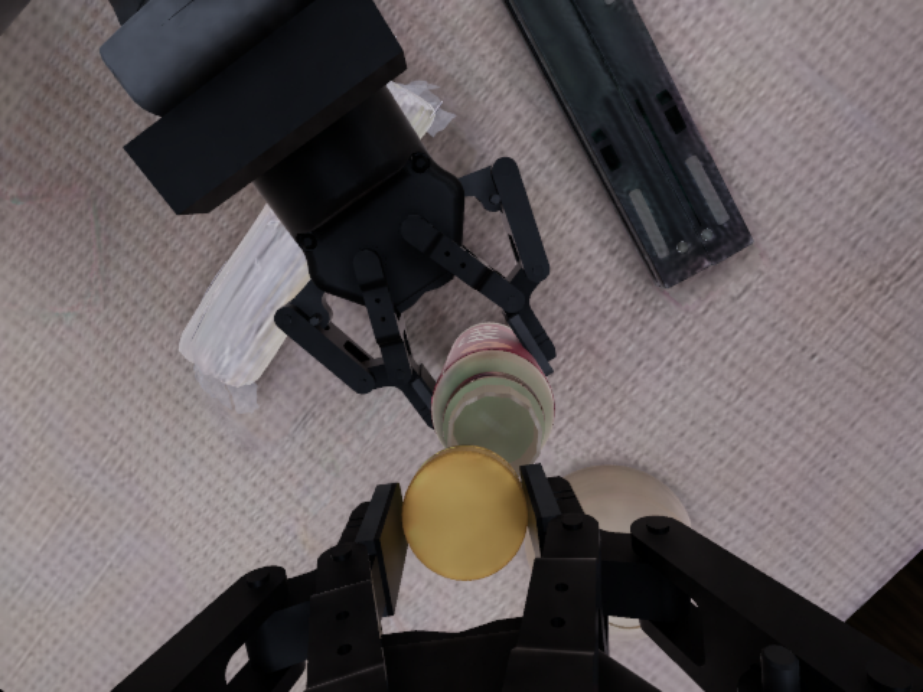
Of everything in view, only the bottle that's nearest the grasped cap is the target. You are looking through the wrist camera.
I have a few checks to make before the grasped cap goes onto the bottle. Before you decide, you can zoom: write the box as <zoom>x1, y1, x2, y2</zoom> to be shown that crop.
<zoom>340, 340, 640, 640</zoom>
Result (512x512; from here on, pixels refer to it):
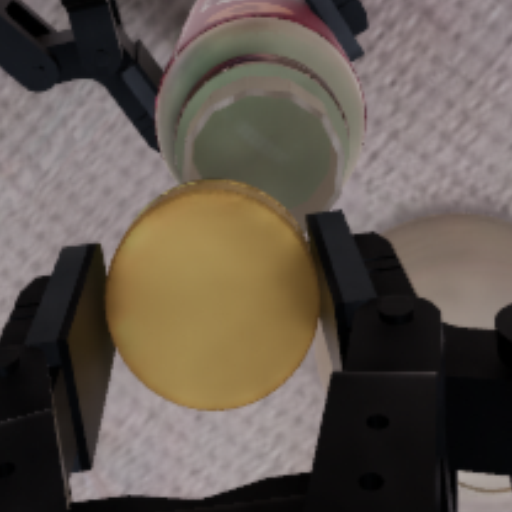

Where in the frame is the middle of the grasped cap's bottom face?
(214, 280)

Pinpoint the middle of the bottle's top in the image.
(263, 169)

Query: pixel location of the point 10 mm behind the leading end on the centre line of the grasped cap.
(213, 291)

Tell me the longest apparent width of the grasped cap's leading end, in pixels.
206

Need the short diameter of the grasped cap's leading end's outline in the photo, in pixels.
199

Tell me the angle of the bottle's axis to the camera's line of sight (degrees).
19

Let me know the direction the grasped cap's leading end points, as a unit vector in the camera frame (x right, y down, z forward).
[0.04, 0.10, 0.99]

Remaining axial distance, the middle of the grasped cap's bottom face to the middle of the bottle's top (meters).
0.011 m

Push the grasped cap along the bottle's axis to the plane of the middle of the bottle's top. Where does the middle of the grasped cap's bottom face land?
(216, 256)

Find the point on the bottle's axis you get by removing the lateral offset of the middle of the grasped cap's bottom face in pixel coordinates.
(264, 187)

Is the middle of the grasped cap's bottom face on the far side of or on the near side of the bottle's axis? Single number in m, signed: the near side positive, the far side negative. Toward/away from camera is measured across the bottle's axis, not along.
-0.019

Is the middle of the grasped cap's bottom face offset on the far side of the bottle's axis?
yes

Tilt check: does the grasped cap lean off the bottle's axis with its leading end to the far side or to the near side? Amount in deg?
14° to the far side

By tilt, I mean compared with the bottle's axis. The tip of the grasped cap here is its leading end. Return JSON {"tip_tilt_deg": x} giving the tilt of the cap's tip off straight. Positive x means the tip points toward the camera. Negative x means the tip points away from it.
{"tip_tilt_deg": -14}
